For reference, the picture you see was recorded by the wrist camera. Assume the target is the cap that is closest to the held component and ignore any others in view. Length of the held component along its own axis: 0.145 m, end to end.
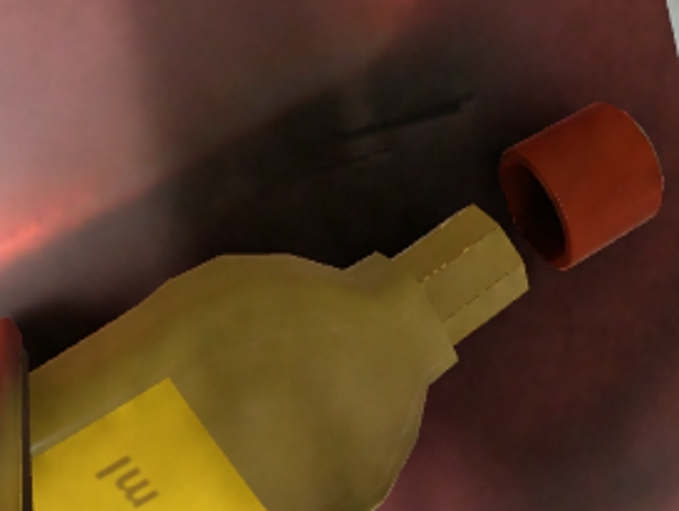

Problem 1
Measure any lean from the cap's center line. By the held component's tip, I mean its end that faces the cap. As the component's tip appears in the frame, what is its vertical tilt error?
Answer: Tip tilted up
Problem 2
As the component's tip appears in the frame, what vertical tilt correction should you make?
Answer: Tip tilted down
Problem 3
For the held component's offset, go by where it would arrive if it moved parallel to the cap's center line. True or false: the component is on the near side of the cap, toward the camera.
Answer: True
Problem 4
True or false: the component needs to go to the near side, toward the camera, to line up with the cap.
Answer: False
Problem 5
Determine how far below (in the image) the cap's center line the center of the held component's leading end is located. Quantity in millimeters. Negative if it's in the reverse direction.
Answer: 2
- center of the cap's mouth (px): (532, 212)
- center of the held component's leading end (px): (494, 248)
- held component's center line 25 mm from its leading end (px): (355, 347)
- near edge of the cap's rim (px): (551, 200)
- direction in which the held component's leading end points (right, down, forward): [0.84, -0.54, 0.08]
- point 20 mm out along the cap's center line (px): (419, 272)
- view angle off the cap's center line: 68.5°
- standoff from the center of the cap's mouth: 9 mm
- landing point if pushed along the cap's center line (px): (543, 221)
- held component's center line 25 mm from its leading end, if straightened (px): (343, 327)
